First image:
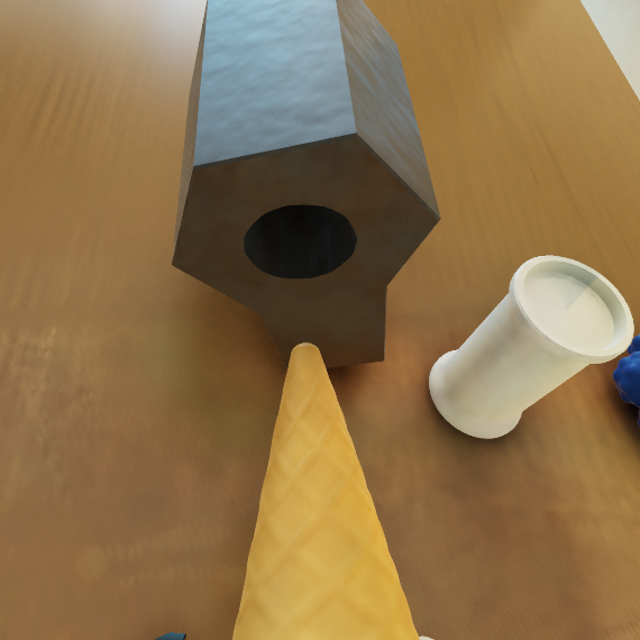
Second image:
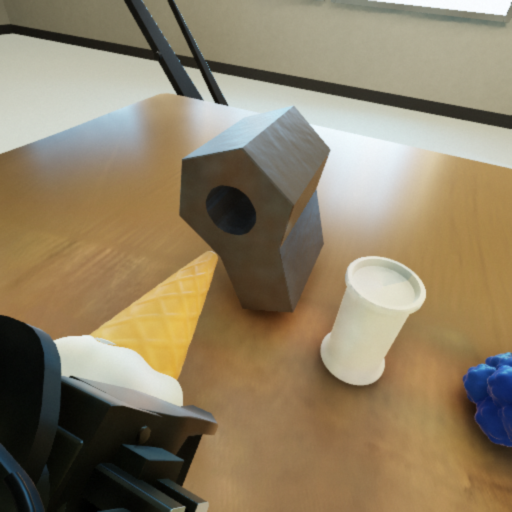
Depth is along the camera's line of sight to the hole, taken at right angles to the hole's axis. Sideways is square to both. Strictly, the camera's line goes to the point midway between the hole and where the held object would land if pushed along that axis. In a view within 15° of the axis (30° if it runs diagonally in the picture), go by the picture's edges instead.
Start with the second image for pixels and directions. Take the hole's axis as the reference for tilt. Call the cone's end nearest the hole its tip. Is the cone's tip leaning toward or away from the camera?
It's leaning toward the camera.

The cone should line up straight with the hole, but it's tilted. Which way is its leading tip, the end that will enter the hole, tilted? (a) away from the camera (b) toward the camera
b

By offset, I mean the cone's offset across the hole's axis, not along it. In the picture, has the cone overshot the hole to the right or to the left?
It has overshot to the right.

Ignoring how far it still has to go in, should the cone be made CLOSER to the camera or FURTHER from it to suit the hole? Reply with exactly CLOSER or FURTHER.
CLOSER

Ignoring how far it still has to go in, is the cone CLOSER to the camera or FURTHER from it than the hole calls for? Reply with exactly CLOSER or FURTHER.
FURTHER

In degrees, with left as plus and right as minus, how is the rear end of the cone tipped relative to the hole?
-3°

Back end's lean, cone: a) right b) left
a
